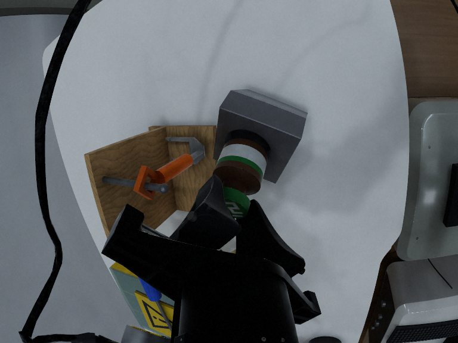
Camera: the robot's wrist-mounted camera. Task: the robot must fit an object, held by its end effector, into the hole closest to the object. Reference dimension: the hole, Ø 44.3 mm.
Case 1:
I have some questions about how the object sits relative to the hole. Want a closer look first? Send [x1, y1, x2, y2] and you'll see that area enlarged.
[180, 100, 300, 220]
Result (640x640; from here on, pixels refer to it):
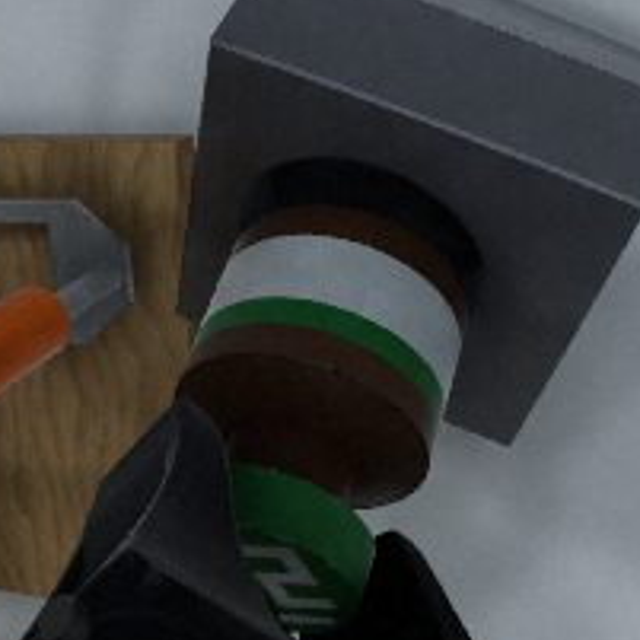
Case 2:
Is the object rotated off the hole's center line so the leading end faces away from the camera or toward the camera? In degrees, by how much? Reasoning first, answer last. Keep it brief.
If it were straight, the object would be seen about 52° from end-on
It's seen about 52° from end-on
Its rear end leans 52 - 52 = 0°
So: 0°
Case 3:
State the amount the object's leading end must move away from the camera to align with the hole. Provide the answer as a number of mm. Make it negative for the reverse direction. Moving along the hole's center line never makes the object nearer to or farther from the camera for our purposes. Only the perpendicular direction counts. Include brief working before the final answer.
Leading end at (350, 286), hole at (359, 254)
Gap along the axis ≈ 4.1 mm
Pushed straight in, it lands at (357, 269)
Its miss has a component of 15.0 px away from the camera
Scale that way ≈ 3.64 px/mm
Offset = 15.0 / 3.64 = 4.1 mm
So: -4.1
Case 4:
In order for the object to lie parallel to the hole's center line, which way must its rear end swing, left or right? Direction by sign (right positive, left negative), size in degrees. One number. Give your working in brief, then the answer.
Leading end at (350, 286)
50 mm back along its center line: (266, 535)
If it were straight, that would be at (242, 528)
The difference has a component of 23.9 px right
At about 6.65 px/mm, that's 23.9 / 6.65 = 3.6 mm
Its rear end leans asin(3.6 / 50) = 4° that way, so its leading end points left
So: -4
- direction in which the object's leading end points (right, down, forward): [0.29, -0.79, 0.55]
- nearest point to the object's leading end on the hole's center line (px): (352, 271)
